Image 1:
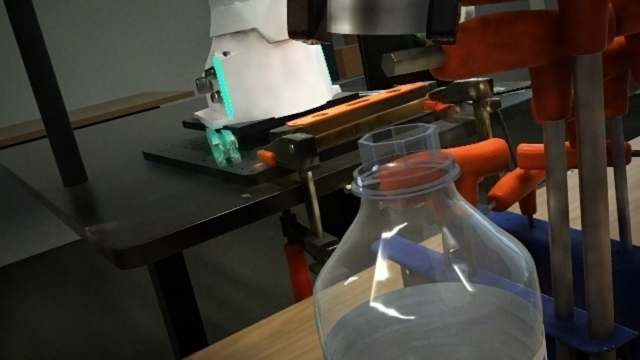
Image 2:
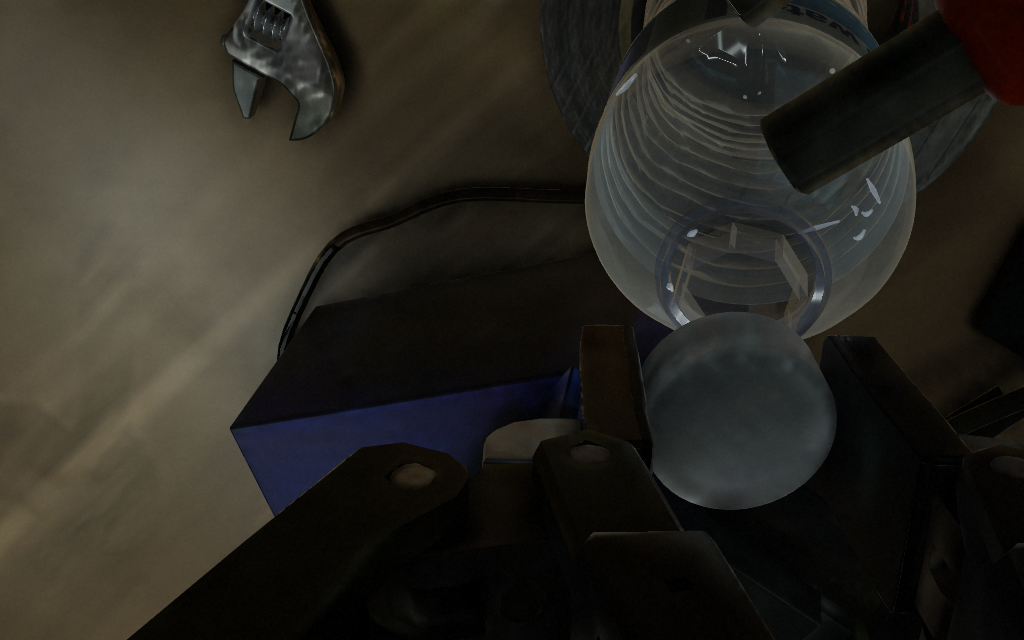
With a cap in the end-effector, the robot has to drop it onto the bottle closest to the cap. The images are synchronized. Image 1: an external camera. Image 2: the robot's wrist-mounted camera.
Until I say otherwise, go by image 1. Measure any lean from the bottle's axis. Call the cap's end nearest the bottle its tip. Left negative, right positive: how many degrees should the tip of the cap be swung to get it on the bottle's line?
11.9°
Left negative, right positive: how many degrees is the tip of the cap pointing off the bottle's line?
-11.9°
